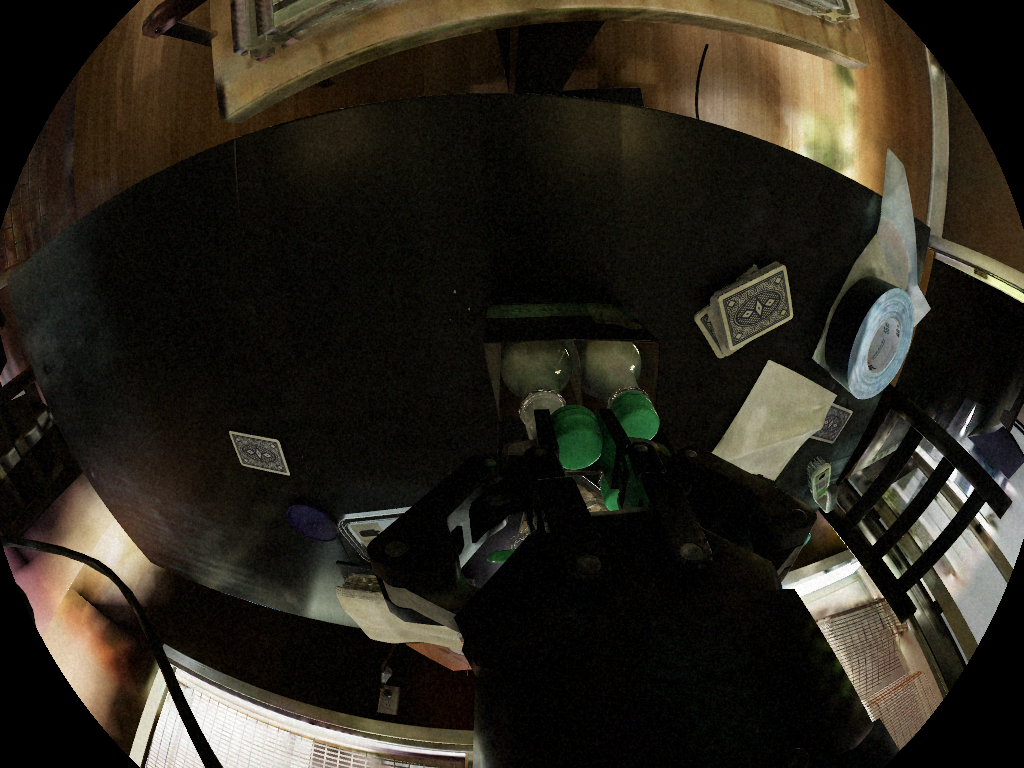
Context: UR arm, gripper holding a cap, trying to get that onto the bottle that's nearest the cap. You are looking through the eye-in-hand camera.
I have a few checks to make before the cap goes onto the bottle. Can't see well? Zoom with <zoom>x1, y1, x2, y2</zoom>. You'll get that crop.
<zoom>510, 350, 650, 490</zoom>
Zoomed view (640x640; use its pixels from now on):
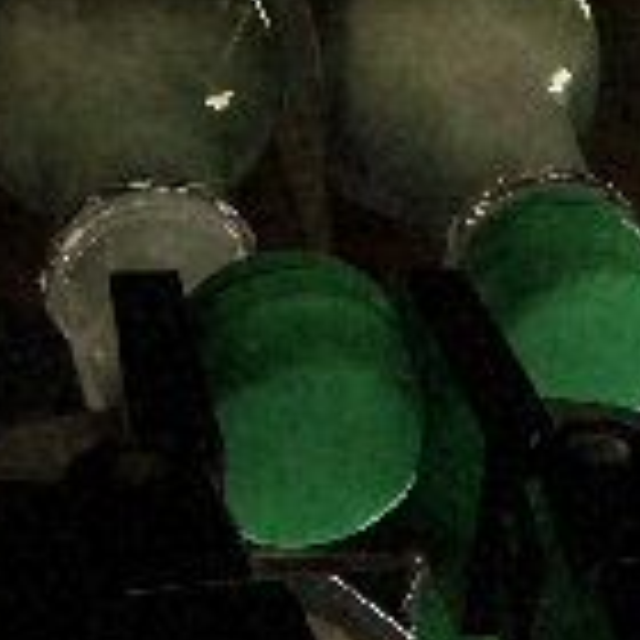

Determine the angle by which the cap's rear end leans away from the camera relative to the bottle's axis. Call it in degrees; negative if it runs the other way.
-0.2

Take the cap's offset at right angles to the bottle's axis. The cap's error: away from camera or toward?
Toward the camera.

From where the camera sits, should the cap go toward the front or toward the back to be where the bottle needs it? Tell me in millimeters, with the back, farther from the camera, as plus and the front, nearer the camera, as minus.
+6.7 mm

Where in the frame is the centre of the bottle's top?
[164, 361]

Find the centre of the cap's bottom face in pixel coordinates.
[279, 347]

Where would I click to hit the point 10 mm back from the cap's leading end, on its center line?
[293, 406]

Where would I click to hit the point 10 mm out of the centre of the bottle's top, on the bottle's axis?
[172, 416]

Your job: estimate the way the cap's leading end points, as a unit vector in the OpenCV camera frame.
[-0.02, -0.50, 0.87]

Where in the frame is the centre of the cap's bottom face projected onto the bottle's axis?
[172, 418]

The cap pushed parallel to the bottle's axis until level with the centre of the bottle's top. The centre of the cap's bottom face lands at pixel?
[265, 292]
